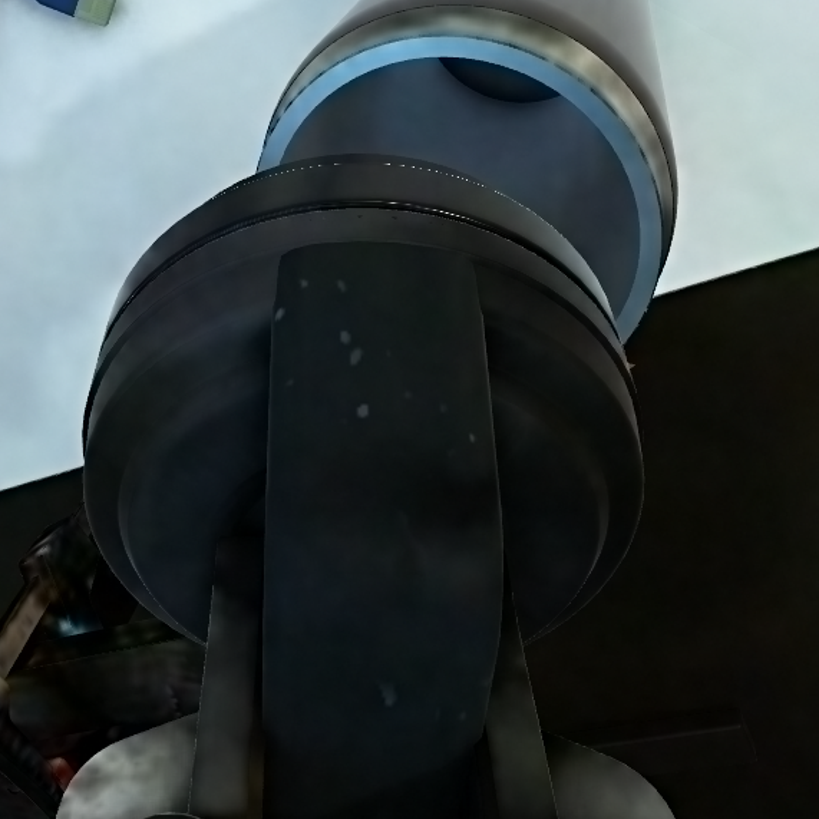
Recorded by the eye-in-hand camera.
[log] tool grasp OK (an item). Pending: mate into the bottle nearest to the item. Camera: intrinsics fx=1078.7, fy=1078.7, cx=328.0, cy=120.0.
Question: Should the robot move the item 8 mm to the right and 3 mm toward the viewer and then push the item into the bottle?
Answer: Not yet. Tilt the item's rear end 15° to the left and 7° toward the viewer, pivoting on its leading end. Then make that move, and slide it straight in.
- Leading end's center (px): (359, 340)
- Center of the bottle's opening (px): (448, 235)
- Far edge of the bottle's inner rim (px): (392, 382)
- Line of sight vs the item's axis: 42°
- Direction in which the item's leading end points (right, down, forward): [0.01, -0.50, 0.86]
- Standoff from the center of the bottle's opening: 40 mm
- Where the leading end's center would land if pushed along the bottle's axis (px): (402, 235)
